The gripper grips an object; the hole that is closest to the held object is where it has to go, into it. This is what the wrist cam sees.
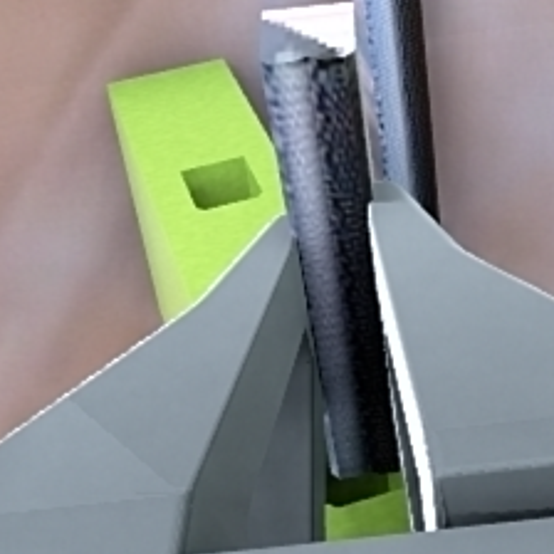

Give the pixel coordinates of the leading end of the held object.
(367, 442)
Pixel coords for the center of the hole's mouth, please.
(355, 459)
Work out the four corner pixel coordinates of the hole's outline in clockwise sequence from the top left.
(296, 437), (380, 412), (417, 483), (328, 511)
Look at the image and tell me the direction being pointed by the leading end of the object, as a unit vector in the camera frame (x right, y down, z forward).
[0.08, 0.78, 0.62]
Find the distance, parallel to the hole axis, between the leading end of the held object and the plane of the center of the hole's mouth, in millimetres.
1 mm
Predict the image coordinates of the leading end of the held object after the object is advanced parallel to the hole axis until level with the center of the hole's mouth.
(368, 449)
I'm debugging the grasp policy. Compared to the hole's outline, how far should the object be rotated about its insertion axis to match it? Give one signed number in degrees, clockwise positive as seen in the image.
-16.5°
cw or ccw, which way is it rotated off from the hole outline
cw
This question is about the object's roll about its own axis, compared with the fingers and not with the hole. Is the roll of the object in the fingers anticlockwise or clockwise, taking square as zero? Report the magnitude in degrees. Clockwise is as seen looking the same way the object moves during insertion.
Clockwise, 0.5°
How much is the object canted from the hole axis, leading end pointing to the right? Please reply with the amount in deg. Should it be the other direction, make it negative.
0.6
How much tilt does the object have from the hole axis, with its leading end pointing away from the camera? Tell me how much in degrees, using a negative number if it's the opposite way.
1.5
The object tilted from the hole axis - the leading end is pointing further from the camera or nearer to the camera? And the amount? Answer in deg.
Further, 1.5°
